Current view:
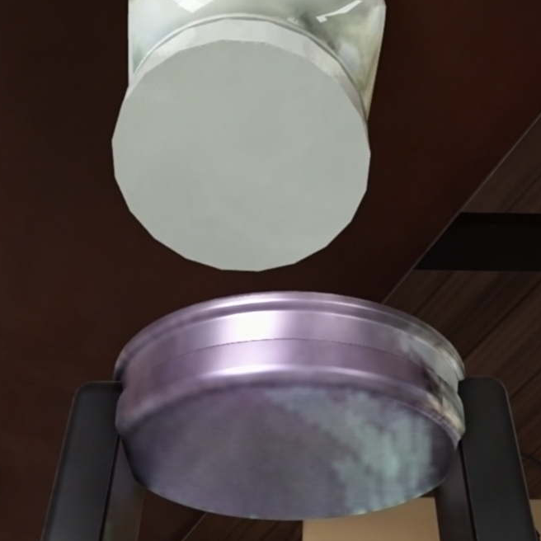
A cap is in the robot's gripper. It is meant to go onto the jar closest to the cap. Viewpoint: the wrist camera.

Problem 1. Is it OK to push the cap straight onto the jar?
Not yet. Swing the cap's back end 2° to the left and 18° toward the viewer, pivoting on its leading end. Shift the cap 8.7 mm to the left and 13.3 mm toward the viewer. Then slide it straight on.
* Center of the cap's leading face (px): (290, 385)
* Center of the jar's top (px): (241, 166)
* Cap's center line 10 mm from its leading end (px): (290, 457)
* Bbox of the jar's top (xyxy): [113, 39, 371, 271]
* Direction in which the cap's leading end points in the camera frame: [-0.01, -0.83, 0.56]
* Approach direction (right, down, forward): [0.00, -0.61, 0.79]

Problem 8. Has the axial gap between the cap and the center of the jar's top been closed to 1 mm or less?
No
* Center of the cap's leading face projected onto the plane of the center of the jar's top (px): (293, 244)
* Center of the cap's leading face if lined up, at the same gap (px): (225, 299)
